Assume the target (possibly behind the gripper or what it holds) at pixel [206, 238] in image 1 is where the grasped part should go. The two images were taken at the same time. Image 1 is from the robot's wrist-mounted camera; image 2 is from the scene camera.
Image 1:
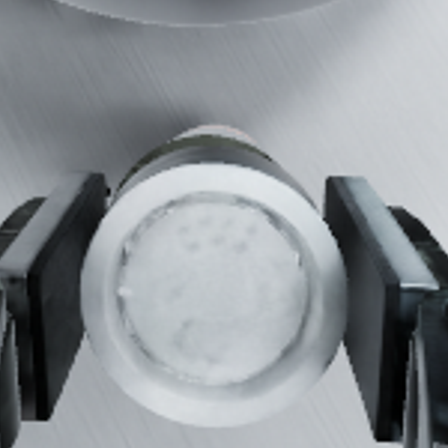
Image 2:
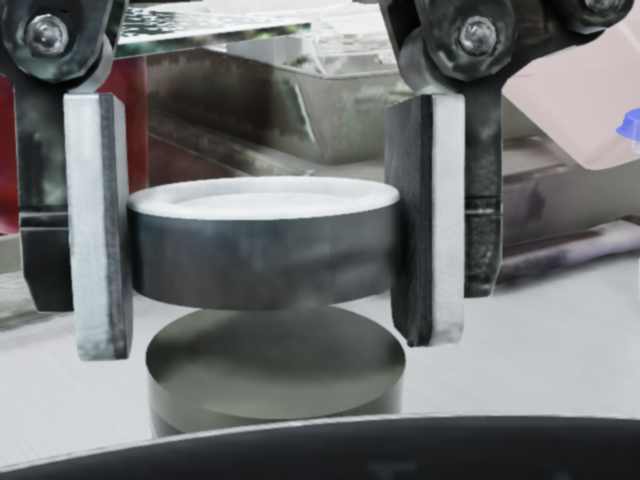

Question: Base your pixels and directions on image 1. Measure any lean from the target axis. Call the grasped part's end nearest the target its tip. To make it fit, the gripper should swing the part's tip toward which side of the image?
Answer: Right
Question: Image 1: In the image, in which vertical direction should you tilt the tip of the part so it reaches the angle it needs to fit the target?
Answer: Down
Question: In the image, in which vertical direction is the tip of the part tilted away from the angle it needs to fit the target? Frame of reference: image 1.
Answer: Up
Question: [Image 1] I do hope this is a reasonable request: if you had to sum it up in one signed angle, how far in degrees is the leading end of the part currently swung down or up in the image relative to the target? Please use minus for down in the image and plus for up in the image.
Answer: +9°
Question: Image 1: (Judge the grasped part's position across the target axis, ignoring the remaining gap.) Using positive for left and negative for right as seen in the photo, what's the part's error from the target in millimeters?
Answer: -1.6 mm
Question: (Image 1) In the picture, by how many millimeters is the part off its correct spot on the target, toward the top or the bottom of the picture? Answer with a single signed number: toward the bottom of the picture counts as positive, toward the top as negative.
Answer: +0.9 mm
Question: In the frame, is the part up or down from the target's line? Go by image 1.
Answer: It's down from the line in the frame.
